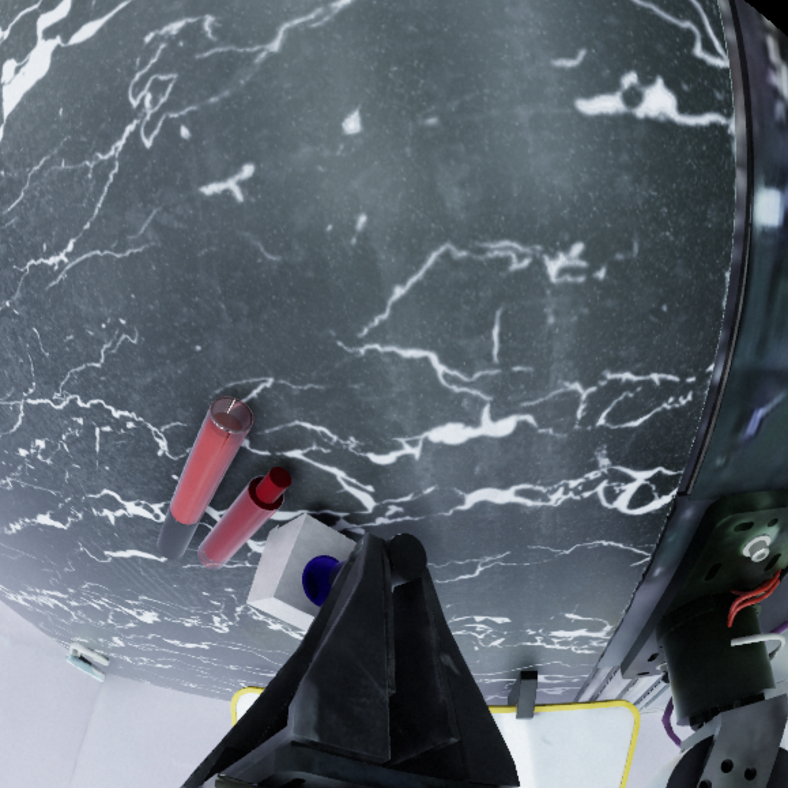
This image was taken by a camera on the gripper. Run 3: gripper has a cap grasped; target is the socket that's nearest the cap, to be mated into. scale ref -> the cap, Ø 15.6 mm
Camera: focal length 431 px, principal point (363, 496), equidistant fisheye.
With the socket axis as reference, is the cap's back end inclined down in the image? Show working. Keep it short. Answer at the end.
Leading end at (346, 580)
30 mm back along its center line: (391, 562)
If it were straight, that would be at (392, 569)
The difference has a component of 6.8 px up in the image
At about 2.97 px/mm, that's 6.8 / 2.97 = 2.3 mm
Its back end leans asin(2.3 / 30) = 4° that way, so its leading end points down in the image
Answer: no
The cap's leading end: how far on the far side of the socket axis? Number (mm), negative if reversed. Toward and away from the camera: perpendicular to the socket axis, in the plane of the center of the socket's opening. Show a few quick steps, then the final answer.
Leading end at (346, 580), socket at (326, 581)
Gap along the axis ≈ 1.0 mm
Pushed straight in, it lands at (344, 580)
Its miss has a component of 18.1 px away from the camera
Scale that way ≈ 2.21 px/mm
Offset = 18.1 / 2.21 = 8.2 mm
Answer: 8.2
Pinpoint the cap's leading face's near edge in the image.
(329, 584)
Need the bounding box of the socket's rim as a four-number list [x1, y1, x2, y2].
[305, 558, 346, 604]
